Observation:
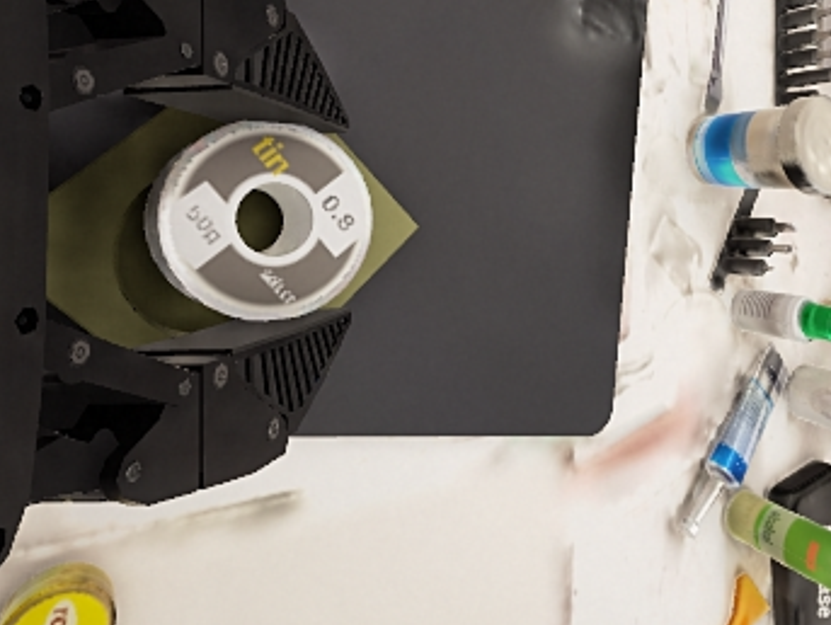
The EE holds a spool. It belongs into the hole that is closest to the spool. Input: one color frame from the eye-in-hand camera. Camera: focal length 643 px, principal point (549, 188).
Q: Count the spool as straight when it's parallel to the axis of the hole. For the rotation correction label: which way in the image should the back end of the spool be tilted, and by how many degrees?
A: Left, 2°
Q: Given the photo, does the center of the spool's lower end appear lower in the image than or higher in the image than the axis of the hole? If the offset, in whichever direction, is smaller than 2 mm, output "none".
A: higher
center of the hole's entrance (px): (222, 251)
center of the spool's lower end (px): (249, 220)
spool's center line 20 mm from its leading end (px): (266, 221)
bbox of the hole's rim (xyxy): [113, 160, 316, 343]
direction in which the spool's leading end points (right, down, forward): [-0.62, 0.03, 0.79]
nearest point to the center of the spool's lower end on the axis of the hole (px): (225, 252)
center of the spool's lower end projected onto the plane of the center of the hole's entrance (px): (246, 220)
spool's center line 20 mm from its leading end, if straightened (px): (263, 222)
